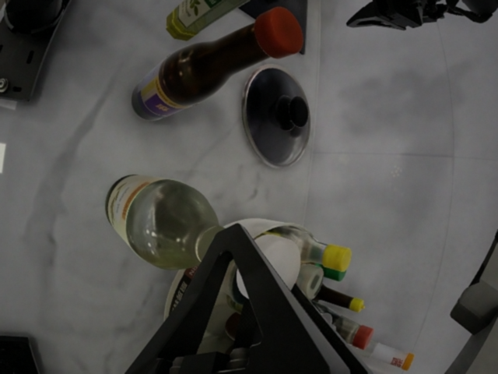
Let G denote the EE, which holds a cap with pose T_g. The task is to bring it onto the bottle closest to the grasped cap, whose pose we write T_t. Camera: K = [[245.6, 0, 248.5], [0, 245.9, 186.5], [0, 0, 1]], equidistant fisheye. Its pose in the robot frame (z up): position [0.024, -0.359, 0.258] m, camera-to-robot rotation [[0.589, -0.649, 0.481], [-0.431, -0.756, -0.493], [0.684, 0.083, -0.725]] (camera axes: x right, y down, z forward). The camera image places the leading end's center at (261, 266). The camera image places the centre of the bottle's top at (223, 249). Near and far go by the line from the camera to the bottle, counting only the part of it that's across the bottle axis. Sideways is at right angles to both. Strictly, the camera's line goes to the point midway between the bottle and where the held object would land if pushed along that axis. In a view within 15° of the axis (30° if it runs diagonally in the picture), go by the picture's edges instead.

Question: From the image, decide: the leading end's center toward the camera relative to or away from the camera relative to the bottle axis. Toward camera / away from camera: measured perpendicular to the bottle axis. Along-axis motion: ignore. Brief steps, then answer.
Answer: Leading end at (261, 266), bottle at (223, 249)
Gap along the axis ≈ 37.2 mm
Pushed straight on, it lands at (213, 245)
Its miss has a component of 10.6 px toward the camera
Scale that way ≈ 1.32 px/mm
Offset = 10.6 / 1.32 = 8.0 mm
Answer: Toward
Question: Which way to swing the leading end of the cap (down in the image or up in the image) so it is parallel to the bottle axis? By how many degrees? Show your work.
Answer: Leading end at (261, 266)
10 mm back along its center line: (277, 273)
If it were straight, that would be at (277, 273)
The difference has a component of 0.1 px down in the image
At about 2.29 px/mm, that's 0.1 / 2.29 = 0.0 mm
Its rear end leans asin(0.0 / 10) = 0° that way
Answer: 0 degrees
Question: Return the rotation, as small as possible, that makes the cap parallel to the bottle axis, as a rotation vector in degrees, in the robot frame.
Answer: [0, 0, 0]
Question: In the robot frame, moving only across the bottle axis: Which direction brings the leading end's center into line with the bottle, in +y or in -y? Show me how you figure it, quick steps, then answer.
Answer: Move down in the image ≈ -0.3 mm, along [-0.93, -0.36, 0.00]
Move away from the camera ≈ 8.0 mm, along [0.36, -0.93, 0.00]
y: -0.3 × -0.36 + 8.0 × -0.93 = -7.3 mm
Answer: -y
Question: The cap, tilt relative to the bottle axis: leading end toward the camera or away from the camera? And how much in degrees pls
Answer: 0 degrees
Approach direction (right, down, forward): [-0.68, -0.08, 0.72]
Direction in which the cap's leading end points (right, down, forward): [-0.68, -0.08, 0.73]
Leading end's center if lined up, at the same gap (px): (270, 270)
